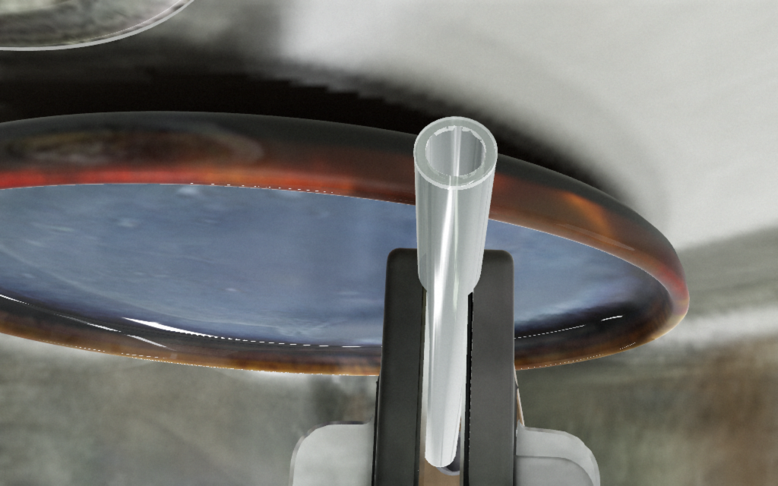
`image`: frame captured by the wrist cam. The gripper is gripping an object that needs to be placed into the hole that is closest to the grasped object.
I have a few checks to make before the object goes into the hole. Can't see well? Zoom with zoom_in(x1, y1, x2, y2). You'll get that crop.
zoom_in(400, 386, 500, 486)
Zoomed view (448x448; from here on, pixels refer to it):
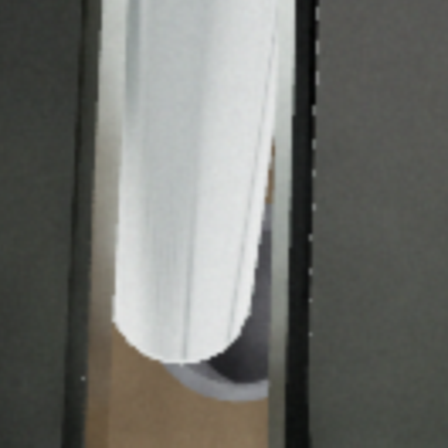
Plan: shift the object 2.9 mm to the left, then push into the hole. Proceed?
No. That move goes the wrong way. Tilt the object's tail end 9° to the left and 9° toward the bottom of the picture, pivoting on its leading end. Move the object 2.9 mm to the right. Then guide it straight in.
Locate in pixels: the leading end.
(179, 290)
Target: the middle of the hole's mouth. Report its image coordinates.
(236, 298)
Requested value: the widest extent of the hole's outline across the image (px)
172
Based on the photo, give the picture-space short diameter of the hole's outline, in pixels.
163
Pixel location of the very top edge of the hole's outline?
(234, 213)
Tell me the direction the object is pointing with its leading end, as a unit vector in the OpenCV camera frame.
[0.05, 0.46, 0.89]
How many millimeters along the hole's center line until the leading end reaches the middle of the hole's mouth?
Unclear from nearly end-on: about 0 to 17 mm. A side view would help.
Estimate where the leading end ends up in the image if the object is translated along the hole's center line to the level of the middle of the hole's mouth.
(195, 295)
